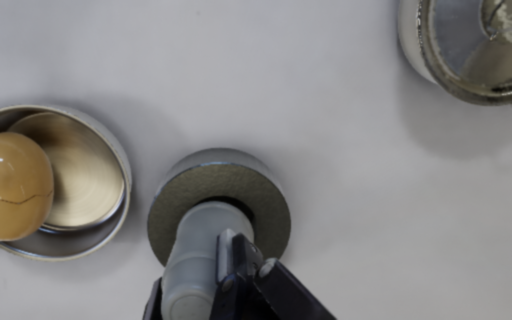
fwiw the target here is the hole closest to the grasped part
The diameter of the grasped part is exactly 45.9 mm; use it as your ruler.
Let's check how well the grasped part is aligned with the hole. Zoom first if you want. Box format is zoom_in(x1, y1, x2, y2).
zoom_in(80, 120, 280, 320)
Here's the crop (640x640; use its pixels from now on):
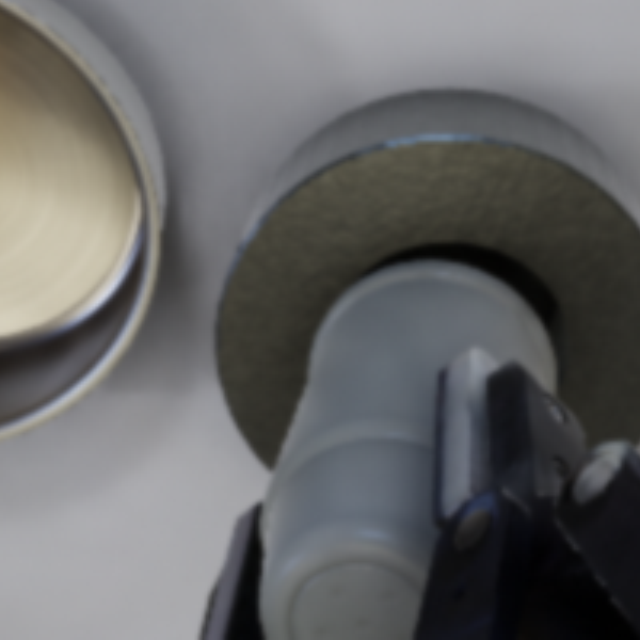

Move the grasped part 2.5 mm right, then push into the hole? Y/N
No. Swing the grasped part's rear end 6° right and 3° away from the camera, pivoting on its leading end. Then make that move, and push it straight in.

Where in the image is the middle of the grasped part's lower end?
(434, 370)

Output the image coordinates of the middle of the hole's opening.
(448, 351)

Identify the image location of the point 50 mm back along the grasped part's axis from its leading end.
(390, 527)

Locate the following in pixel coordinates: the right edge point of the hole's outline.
(568, 353)

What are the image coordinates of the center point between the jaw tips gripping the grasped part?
(399, 461)

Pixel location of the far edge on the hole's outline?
(445, 454)

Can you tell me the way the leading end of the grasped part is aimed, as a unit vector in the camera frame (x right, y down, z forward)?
[0.03, -0.27, 0.96]

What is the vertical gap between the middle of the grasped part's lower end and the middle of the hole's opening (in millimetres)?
6.9 mm

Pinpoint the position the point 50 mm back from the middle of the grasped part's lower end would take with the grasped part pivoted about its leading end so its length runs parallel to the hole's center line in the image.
(427, 543)

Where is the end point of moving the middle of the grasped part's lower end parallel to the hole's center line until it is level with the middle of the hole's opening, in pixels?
(435, 352)

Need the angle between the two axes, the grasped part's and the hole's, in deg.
7°
